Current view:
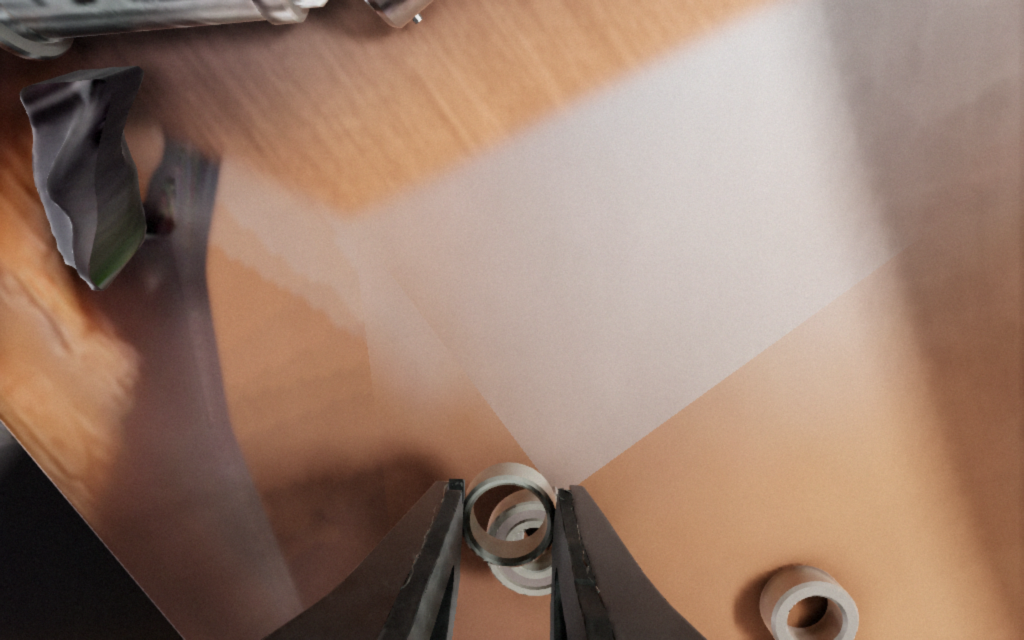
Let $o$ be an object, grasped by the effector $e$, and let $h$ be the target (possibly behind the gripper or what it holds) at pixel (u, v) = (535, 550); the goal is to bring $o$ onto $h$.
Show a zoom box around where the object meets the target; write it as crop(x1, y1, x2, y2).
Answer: crop(310, 240, 710, 640)
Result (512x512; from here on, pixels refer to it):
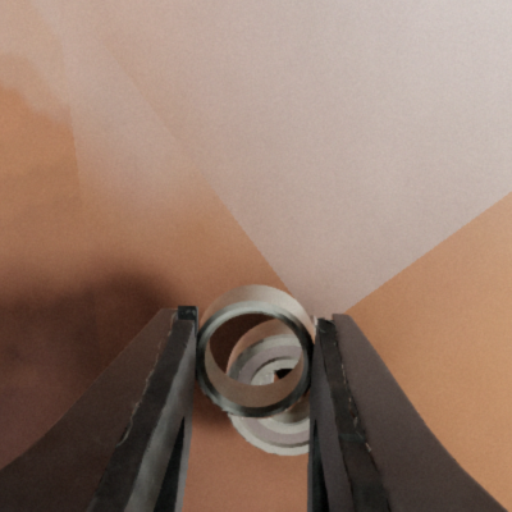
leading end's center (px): [256, 339]
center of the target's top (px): [288, 397]
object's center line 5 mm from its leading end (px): [254, 355]
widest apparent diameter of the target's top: 129 px
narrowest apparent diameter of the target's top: 121 px
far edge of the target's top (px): [287, 458]
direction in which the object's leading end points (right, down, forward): [0.04, -0.12, 0.99]
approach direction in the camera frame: [0.02, -0.12, 0.99]
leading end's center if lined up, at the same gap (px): [289, 431]
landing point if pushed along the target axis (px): [257, 312]
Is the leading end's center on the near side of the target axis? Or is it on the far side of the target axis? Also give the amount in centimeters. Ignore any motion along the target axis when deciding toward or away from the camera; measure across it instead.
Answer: near side, 1.48 cm
